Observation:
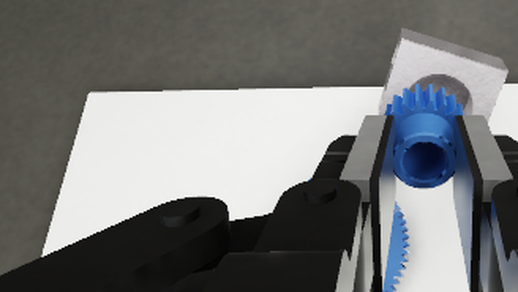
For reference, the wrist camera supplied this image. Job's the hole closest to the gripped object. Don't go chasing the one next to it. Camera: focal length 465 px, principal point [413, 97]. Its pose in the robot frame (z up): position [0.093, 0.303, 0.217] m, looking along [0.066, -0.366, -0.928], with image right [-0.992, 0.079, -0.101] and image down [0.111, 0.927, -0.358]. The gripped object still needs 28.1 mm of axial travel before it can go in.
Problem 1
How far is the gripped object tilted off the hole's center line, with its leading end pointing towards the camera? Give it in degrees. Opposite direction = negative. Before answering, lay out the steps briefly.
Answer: Leading end at [424, 121]
20 mm back along its center line: [425, 161]
If it were straight, that would be at [425, 156]
The difference has a component of 5.5 px away from the camera
At about 3.84 px/mm, that's 5.5 / 3.84 = 1.4 mm
Its rear end leans asin(1.4 / 20) = 4° that way, so its leading end points towards the camera
So: 4
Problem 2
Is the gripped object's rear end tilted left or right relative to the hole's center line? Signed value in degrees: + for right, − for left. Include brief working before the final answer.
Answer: Leading end at [424, 121]
20 mm back along its center line: [425, 161]
If it were straight, that would be at [425, 156]
The difference has a component of 1.0 px left
At about 4.33 px/mm, that's 1.0 / 4.33 = 0.2 mm
Its rear end leans asin(0.2 / 20) = 1° that way, so its leading end points right
So: -1
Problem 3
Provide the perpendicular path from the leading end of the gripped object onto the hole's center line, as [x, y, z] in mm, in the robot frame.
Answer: [-4.2, 5.7, -5.3]
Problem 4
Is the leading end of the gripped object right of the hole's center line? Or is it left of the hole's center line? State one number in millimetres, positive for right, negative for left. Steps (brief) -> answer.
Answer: Leading end at [424, 121], hole at [437, 107]
Gap along the axis ≈ 28.1 mm
Pushed straight in, it lands at [422, 86]
Its miss has a component of 13.6 px left
Scale that way ≈ 3.03 px/mm
Offset = 13.6 / 3.03 = 4.5 mm
So: -4.5
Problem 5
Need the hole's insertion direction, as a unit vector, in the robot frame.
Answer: [0.02, -0.67, -0.74]
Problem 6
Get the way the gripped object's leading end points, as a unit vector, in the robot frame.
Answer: [0.00, -0.72, -0.69]
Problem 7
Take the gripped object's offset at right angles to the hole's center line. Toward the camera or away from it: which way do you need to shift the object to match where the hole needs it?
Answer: Away
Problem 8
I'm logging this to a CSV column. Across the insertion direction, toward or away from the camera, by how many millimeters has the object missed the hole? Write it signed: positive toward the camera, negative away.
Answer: 7.7
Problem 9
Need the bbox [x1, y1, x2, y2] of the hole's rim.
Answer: [402, 74, 473, 138]
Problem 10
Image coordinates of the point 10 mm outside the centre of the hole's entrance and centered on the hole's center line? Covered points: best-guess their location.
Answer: [439, 119]
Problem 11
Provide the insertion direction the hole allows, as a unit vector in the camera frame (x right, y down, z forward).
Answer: [0.00, -0.36, 0.93]
